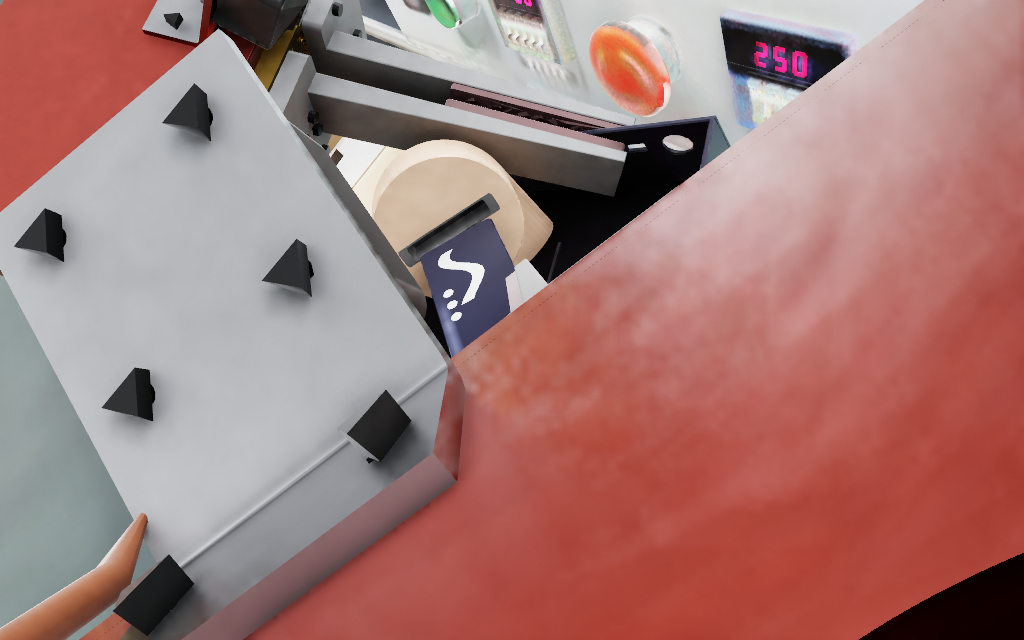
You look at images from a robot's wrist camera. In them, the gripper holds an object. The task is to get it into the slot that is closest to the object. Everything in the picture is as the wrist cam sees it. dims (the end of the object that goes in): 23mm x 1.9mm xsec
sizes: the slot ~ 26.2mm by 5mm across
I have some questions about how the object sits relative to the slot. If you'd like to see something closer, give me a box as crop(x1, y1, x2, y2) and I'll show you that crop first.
crop(350, 180, 570, 400)
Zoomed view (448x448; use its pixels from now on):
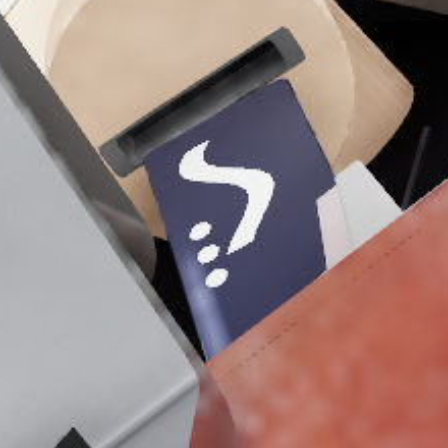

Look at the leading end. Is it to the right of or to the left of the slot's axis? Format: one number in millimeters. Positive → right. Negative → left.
+1.4

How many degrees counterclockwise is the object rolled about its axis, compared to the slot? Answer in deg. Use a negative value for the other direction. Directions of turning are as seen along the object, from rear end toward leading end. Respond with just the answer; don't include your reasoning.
-4

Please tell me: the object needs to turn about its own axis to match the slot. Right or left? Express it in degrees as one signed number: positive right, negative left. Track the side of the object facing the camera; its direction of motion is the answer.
-4

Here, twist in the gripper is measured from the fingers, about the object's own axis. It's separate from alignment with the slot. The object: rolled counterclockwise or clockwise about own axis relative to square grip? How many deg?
Clockwise, 7 degrees

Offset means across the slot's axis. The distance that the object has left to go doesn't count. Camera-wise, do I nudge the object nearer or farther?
nearer

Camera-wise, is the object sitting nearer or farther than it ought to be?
farther

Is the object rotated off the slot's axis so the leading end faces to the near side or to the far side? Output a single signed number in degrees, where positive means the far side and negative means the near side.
-12

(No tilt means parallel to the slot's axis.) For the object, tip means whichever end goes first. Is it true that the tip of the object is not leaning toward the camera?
No
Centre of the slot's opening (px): (201, 103)
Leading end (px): (215, 119)
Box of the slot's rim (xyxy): [113, 37, 289, 167]
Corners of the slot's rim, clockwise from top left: (113, 140), (269, 37), (289, 65), (134, 167)
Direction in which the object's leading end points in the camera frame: [-0.27, -0.60, 0.76]
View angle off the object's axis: 34 degrees
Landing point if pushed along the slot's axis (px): (213, 109)
